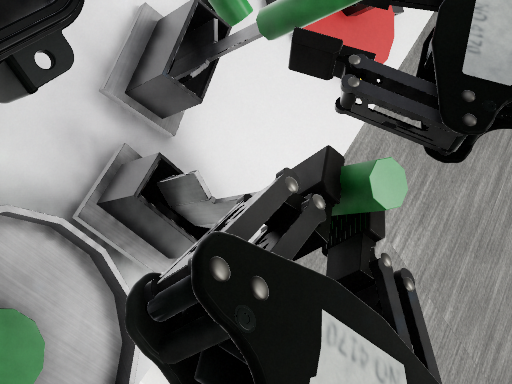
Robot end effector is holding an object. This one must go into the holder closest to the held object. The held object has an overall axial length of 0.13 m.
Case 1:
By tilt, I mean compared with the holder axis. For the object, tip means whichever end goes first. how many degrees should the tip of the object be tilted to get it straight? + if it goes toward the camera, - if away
+8.8°

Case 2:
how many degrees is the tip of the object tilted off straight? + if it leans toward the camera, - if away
-8.8°

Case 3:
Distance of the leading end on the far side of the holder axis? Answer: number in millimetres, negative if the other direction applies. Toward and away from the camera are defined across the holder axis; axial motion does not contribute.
0.3

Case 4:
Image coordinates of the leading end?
[189, 204]

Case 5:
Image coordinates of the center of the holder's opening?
[185, 205]

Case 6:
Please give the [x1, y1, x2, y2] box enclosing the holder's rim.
[139, 158, 227, 250]

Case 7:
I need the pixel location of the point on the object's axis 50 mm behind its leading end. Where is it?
[245, 194]

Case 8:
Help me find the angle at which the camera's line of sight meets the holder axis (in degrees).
34.7 degrees

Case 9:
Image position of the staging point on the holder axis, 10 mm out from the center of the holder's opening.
[198, 202]

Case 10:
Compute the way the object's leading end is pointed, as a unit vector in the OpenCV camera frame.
[-0.53, 0.10, 0.84]

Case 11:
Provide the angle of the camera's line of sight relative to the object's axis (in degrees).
26.3 degrees

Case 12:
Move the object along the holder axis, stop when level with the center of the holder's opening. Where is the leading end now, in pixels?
[186, 205]

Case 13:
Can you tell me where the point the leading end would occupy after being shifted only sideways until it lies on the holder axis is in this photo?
[189, 204]
